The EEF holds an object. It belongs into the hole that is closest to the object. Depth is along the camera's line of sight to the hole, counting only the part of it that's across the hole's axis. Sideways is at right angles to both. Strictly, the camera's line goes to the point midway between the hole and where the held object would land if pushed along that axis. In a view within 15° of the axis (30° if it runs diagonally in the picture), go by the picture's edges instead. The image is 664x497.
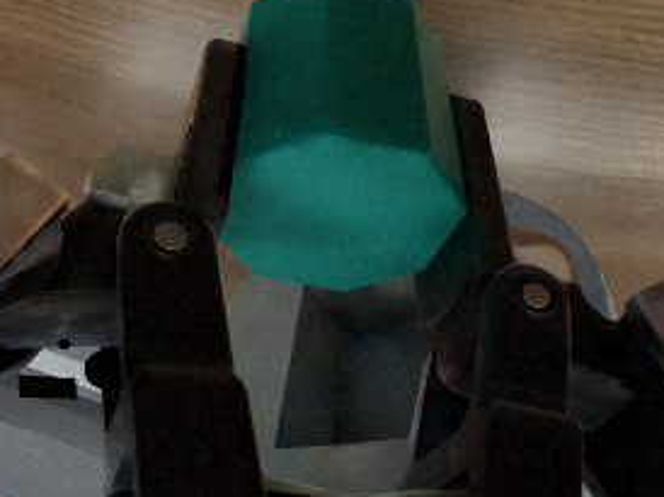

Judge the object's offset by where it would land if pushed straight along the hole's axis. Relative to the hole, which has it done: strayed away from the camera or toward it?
away

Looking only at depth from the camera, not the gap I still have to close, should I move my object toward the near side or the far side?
Toward the near side.

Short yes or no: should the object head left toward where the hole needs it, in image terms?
Yes

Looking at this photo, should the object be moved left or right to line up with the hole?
It should be moved left.

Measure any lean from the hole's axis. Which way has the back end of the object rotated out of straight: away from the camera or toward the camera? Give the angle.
Toward the camera, 3.4°

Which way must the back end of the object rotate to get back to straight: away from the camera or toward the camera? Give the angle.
Away from the camera, 3.4°

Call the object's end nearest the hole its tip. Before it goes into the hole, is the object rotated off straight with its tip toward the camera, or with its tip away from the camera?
It's rotated with its tip away from the camera.

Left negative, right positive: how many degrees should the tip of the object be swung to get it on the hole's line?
-3.3°

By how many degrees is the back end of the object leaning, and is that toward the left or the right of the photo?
3.3°, toward the left.

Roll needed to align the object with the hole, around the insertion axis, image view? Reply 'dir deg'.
cw 4.5

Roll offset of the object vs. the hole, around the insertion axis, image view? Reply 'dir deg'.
ccw 4.5
